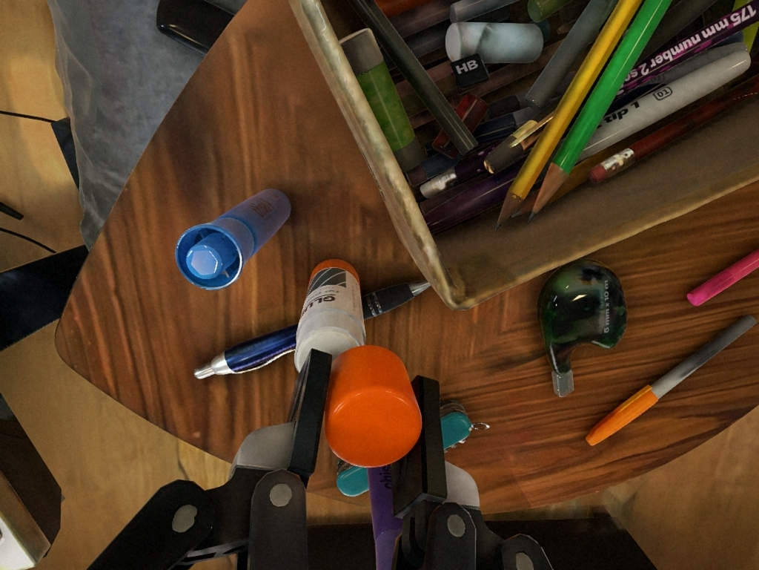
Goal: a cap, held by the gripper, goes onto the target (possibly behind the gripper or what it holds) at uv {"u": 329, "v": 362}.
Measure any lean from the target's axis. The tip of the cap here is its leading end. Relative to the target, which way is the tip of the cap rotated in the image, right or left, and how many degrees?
Left, 3 degrees

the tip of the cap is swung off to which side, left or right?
left

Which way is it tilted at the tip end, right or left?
left

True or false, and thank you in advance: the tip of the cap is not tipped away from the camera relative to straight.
True

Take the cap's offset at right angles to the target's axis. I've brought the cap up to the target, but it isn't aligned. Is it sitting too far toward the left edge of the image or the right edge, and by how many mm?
The right edge, 12.3 mm

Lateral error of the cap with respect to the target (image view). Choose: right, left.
Right

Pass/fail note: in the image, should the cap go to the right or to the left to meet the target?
To the left

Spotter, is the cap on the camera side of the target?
No
